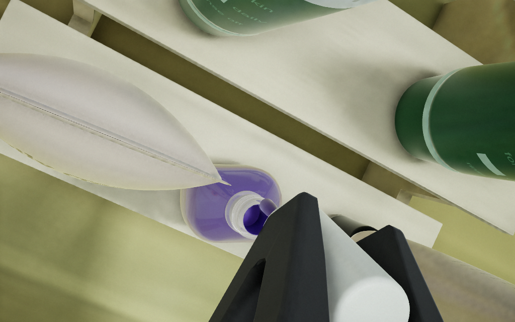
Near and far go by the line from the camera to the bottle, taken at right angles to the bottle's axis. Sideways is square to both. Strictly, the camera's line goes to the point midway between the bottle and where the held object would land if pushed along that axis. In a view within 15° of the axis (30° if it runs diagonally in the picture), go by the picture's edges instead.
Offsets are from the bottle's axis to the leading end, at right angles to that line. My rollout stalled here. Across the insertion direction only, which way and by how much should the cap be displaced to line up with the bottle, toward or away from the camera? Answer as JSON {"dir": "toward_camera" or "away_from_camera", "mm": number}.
{"dir": "away_from_camera", "mm": 3.0}
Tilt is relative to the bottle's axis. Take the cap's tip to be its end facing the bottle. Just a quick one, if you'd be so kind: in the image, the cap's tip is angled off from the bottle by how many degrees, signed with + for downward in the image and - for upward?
-7°
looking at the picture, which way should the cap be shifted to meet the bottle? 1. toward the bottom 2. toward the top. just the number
1
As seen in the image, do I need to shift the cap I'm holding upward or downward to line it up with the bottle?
downward
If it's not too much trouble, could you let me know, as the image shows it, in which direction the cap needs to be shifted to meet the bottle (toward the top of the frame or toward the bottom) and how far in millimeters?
Toward the bottom of the frame, 5.0 mm
